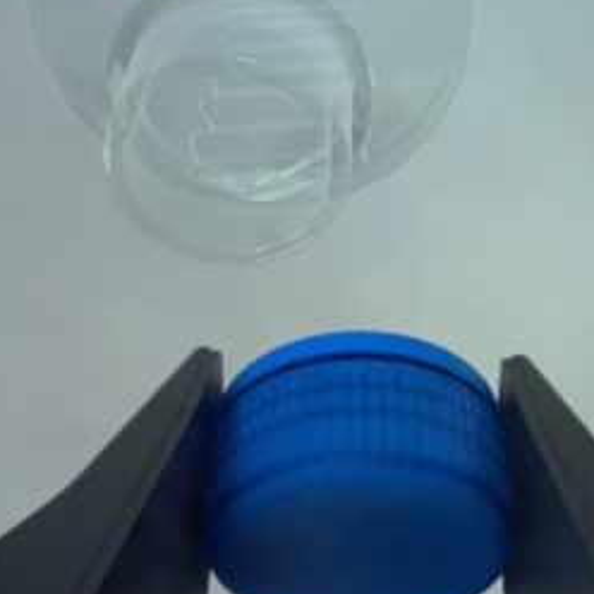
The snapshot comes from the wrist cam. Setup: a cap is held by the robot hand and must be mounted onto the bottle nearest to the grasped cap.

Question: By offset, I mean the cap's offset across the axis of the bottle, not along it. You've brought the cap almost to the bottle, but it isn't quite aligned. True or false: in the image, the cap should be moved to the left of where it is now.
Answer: True
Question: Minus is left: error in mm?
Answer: 16.0 mm
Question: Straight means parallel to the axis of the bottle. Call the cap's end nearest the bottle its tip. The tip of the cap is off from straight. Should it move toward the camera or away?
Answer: away
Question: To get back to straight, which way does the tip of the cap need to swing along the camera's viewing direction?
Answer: Away from the camera
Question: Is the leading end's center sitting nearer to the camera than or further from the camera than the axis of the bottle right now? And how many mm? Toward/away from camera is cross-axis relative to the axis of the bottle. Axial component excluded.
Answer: further, 24.4 mm
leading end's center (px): [358, 426]
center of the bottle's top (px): [227, 171]
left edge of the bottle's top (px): [99, 163]
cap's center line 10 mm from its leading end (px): [359, 505]
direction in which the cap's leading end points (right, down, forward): [-0.02, -0.65, 0.76]
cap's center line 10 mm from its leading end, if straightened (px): [360, 502]
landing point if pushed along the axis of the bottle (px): [356, 341]
